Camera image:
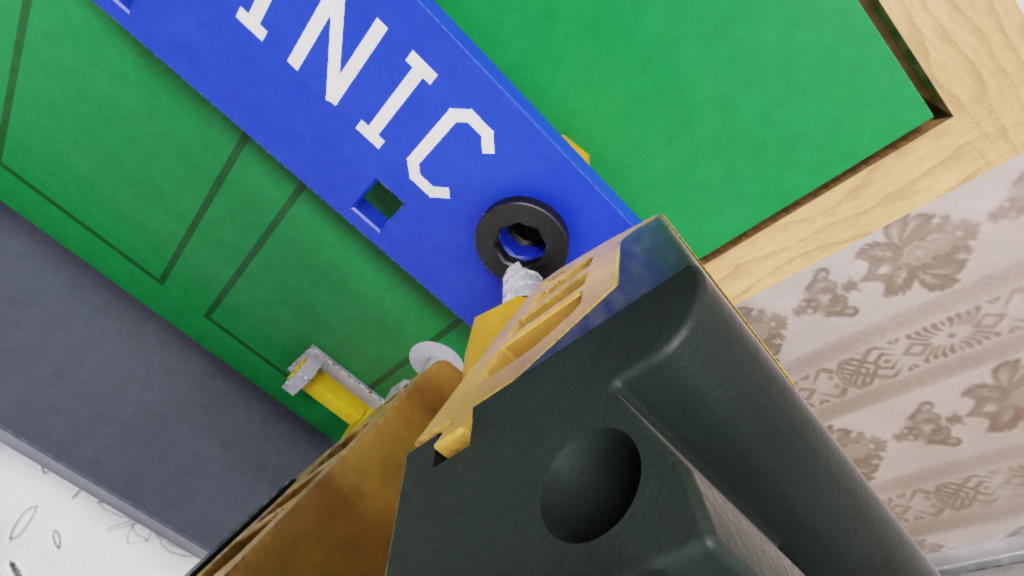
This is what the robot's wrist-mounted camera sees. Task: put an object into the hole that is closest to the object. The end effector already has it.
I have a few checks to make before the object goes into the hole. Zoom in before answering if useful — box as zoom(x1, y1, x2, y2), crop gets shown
zoom(420, 200, 580, 360)
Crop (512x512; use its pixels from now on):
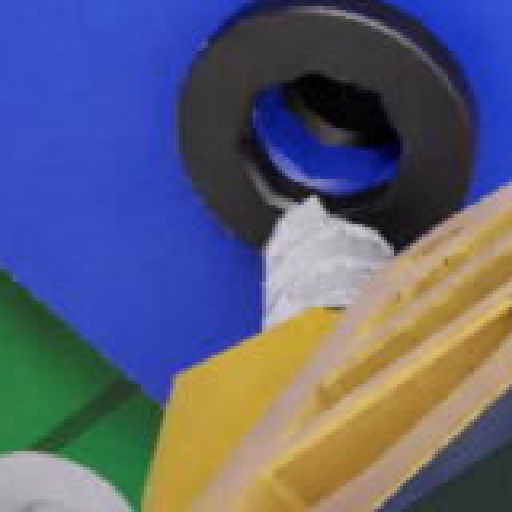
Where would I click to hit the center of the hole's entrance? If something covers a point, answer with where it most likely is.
x=321, y=149
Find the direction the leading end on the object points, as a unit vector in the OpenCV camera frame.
[-0.01, -0.53, 0.85]
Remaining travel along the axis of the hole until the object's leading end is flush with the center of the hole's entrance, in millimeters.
2 mm
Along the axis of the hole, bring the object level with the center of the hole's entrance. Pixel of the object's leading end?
x=333, y=231
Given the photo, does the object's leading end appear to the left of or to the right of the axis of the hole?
Right
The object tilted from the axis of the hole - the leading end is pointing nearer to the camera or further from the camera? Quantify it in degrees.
8° further
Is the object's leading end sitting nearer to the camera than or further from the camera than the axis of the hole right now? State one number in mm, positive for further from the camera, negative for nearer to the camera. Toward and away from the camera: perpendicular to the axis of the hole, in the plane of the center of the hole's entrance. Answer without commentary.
7
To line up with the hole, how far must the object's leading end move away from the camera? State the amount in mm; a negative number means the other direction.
-7
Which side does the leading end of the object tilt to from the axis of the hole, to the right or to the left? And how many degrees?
12° left
